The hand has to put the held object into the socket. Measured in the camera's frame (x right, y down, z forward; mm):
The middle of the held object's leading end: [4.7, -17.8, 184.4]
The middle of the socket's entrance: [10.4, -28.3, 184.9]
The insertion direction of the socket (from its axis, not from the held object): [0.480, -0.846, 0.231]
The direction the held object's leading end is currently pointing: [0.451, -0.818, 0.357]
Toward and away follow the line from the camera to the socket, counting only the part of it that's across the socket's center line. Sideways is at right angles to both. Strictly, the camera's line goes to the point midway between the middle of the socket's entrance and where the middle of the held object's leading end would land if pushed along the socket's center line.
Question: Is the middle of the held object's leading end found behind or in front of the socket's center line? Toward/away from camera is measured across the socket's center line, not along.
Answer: Behind
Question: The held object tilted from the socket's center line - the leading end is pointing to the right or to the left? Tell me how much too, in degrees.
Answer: 0°
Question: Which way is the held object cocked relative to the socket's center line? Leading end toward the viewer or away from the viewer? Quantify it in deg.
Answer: Away, 8°
